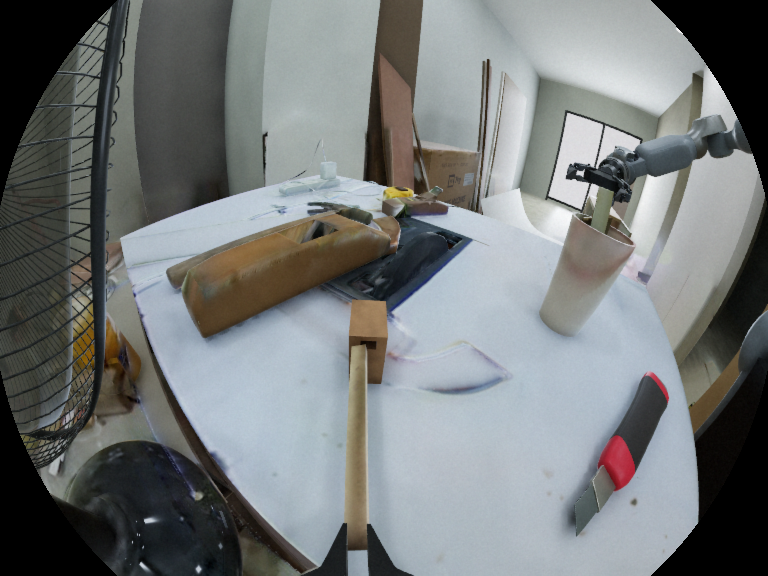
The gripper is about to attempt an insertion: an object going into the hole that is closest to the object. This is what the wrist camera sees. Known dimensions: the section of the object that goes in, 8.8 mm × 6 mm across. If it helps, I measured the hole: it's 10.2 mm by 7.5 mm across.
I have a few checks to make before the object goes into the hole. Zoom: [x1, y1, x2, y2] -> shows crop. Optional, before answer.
[330, 310, 430, 410]
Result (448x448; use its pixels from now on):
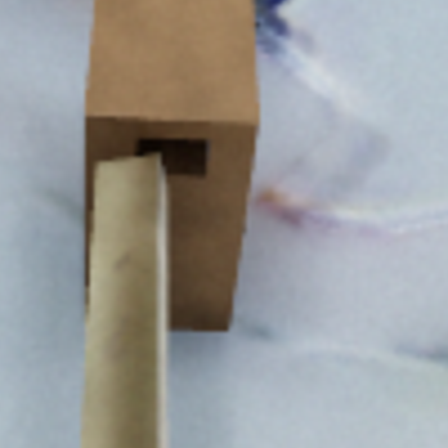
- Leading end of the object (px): (132, 173)
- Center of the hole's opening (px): (172, 157)
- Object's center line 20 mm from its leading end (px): (129, 285)
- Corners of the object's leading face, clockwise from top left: (95, 162), (159, 153), (168, 184), (106, 193)
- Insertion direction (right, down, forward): [-0.03, -0.57, 0.82]
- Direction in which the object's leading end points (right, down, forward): [-0.05, -0.52, 0.85]

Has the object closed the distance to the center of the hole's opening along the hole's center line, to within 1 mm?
No
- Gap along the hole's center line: 3.2 mm
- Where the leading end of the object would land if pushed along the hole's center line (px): (132, 156)

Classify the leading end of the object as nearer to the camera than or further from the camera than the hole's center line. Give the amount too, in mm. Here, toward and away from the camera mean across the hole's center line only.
0.0 mm
